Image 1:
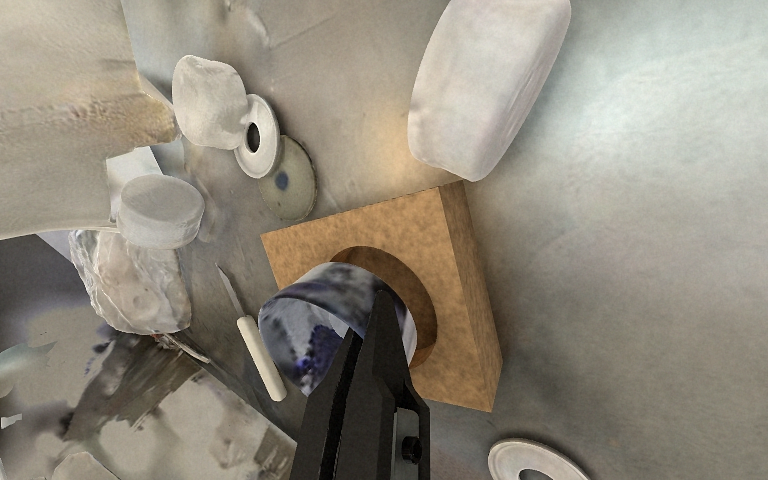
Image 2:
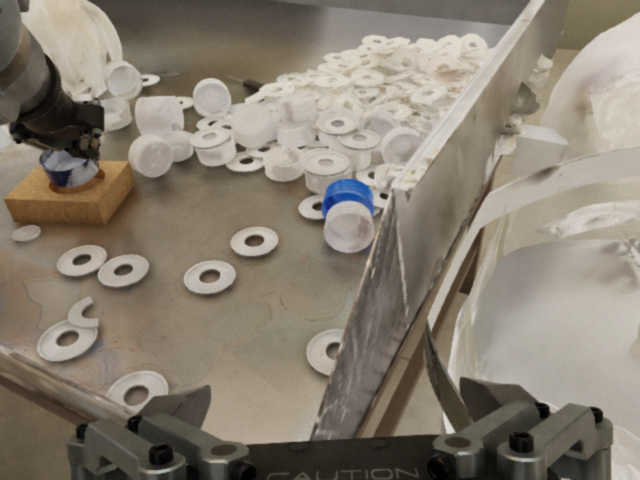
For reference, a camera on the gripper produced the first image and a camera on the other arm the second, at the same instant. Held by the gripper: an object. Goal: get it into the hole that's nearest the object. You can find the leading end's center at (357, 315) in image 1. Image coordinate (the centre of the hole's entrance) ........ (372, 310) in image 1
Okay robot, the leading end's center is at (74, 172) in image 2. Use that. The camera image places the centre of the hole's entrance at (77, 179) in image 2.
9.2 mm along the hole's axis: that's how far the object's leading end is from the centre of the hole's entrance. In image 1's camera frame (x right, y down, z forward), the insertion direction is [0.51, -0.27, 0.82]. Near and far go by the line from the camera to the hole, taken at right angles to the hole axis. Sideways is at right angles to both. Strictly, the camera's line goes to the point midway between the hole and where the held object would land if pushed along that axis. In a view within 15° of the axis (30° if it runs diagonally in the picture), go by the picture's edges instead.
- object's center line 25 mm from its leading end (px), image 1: (324, 358)
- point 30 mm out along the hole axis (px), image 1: (330, 347)
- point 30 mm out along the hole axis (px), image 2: (69, 158)
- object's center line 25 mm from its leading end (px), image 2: (67, 156)
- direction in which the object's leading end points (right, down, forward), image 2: [0.02, 0.67, 0.75]
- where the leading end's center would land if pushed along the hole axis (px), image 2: (77, 178)
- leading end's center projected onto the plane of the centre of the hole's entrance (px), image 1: (368, 305)
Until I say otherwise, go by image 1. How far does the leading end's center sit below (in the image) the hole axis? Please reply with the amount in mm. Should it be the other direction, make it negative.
-3
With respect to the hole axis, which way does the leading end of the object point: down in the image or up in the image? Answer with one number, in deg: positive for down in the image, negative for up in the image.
-10
